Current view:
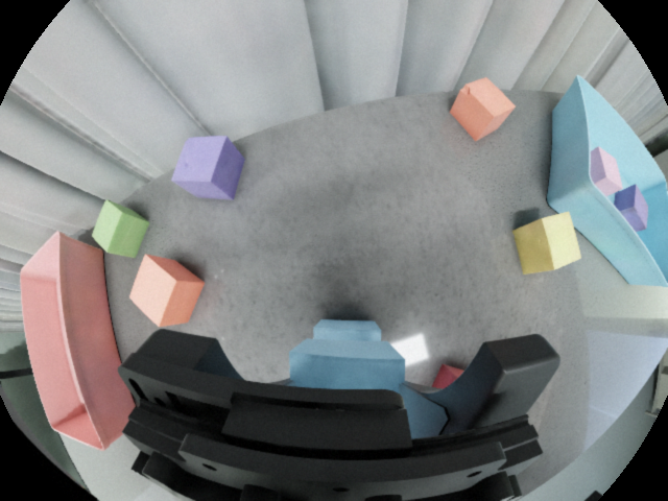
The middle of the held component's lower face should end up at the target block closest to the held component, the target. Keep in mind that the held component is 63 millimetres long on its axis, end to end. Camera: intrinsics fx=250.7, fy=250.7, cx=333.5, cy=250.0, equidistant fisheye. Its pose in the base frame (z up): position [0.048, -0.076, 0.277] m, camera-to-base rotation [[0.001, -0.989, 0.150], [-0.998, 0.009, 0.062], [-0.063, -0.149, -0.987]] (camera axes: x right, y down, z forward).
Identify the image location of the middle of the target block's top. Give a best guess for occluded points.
(346, 363)
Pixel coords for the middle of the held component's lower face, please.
(345, 377)
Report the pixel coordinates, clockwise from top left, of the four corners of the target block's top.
(313, 327), (381, 328), (377, 396), (312, 394)
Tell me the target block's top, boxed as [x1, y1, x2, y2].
[312, 327, 381, 396]
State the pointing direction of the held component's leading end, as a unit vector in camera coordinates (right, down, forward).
[0.06, 0.22, 0.97]
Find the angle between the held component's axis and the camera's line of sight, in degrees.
16 degrees
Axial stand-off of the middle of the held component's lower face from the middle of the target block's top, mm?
Hard to tell from this far: probably 24 to 48 mm. A closer look would help.
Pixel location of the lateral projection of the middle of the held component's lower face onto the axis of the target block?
(345, 376)
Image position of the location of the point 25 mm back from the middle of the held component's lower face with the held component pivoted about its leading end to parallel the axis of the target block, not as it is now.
(345, 390)
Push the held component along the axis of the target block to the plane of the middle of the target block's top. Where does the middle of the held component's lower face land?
(346, 364)
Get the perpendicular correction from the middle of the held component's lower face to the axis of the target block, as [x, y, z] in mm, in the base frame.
[0.9, 0.1, 0.0]
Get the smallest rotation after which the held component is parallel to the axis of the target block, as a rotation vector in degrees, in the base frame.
[0, -4, 0]
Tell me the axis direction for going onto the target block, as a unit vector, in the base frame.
[0.00, 0.00, -1.00]
